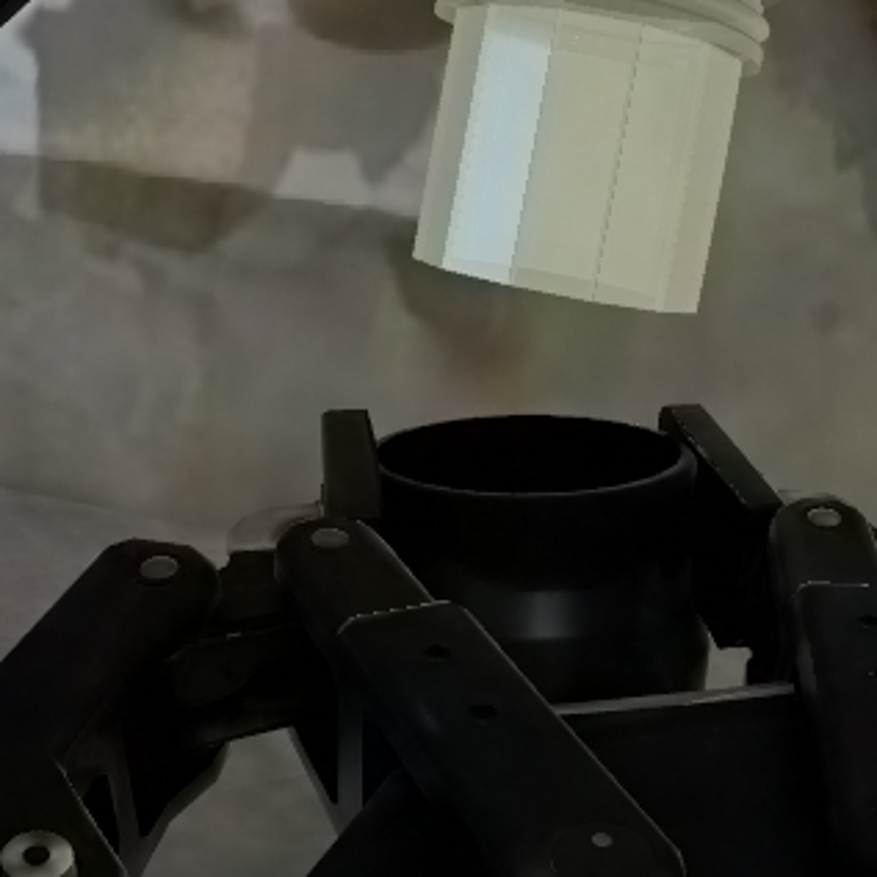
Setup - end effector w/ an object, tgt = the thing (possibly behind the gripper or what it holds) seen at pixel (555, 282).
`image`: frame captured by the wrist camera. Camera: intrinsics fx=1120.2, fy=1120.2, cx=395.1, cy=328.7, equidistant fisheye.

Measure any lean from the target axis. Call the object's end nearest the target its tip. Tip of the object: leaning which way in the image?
Left

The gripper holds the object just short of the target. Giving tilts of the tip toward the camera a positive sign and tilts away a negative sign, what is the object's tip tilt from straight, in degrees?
+2°

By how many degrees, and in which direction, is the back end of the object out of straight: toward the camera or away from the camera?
2°, away from the camera

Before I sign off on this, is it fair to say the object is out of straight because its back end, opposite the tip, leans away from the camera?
Yes

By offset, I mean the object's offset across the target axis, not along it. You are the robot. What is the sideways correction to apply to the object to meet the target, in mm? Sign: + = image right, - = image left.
-0.9 mm
